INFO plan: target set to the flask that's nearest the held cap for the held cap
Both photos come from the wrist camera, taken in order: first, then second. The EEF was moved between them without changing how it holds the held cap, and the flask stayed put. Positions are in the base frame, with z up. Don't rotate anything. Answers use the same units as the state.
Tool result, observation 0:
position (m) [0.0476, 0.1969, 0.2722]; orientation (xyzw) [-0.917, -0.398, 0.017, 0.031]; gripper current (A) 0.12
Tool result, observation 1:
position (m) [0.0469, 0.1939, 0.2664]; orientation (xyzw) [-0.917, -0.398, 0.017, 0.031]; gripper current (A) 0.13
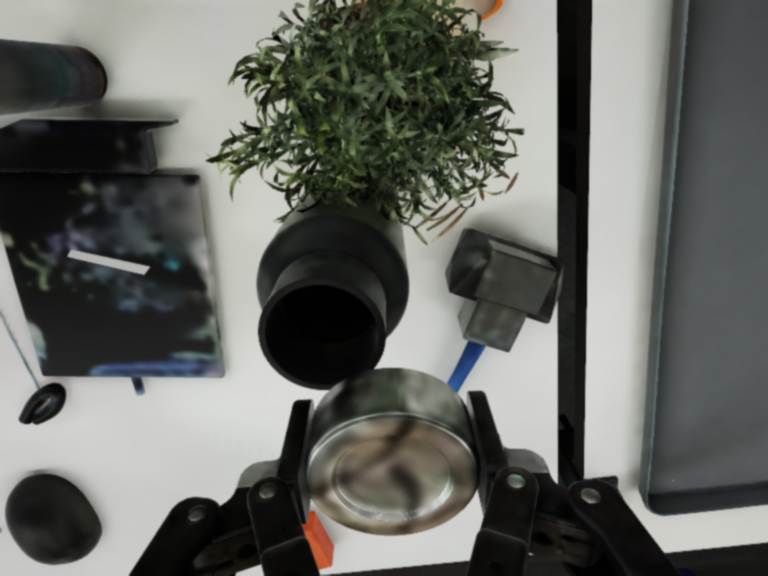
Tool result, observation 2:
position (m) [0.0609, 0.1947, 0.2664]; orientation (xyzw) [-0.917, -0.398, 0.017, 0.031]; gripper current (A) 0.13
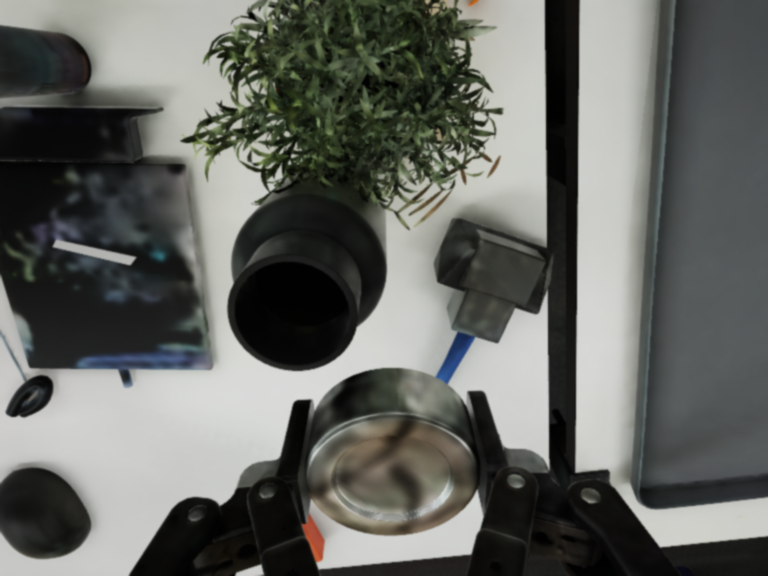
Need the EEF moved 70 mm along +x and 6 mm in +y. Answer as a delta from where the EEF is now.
[0.0700, 0.0060, 0.0000]
